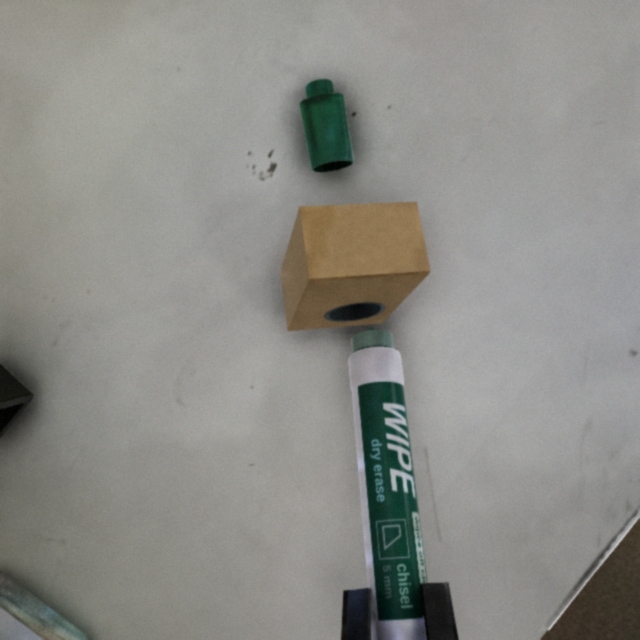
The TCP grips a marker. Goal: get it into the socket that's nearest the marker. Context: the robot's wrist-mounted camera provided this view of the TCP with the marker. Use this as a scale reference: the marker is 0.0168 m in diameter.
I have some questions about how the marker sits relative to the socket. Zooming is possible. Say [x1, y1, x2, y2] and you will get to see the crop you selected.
[210, 240, 500, 530]
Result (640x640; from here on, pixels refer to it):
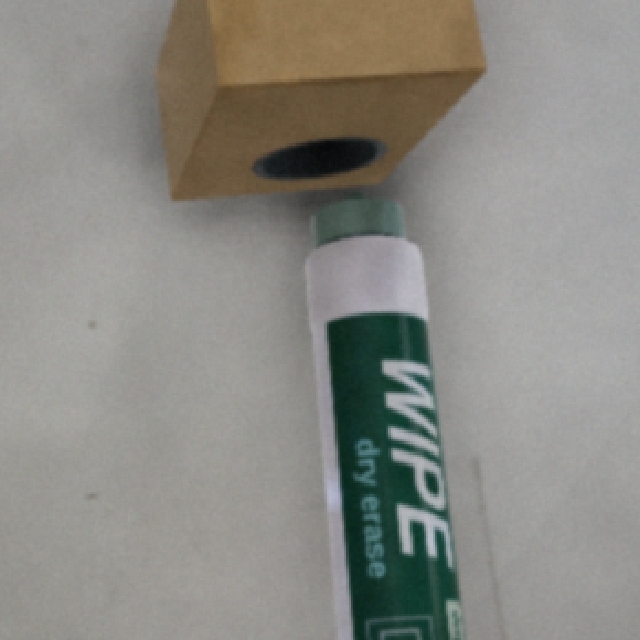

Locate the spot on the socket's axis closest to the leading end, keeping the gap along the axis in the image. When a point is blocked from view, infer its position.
[324, 190]

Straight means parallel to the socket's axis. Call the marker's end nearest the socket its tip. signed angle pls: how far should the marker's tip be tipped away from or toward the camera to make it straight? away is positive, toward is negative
-9°

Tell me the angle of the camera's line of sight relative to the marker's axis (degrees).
66°

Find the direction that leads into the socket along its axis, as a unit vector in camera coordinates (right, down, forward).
[-0.13, -0.95, 0.27]

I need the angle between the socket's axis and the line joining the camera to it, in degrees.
74°

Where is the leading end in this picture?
[354, 192]

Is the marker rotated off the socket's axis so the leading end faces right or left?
right

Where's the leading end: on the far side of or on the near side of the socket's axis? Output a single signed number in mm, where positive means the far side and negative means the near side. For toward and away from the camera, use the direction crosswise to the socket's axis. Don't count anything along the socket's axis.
4

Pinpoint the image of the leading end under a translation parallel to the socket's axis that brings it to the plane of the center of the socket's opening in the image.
[349, 161]
